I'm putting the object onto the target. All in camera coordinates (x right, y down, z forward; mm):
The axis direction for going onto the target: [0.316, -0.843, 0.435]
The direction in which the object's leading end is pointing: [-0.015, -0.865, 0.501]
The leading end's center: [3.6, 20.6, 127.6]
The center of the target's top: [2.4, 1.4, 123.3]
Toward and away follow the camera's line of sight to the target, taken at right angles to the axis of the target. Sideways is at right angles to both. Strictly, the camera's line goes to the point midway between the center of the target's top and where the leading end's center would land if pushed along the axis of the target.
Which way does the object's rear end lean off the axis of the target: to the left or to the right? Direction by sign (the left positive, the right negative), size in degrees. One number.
-19
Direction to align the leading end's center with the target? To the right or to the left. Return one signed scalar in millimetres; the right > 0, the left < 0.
-7
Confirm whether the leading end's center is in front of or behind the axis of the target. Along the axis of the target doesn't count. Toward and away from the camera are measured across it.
Behind
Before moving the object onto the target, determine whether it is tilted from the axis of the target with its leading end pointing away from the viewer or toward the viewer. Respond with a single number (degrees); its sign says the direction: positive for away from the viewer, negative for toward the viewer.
5
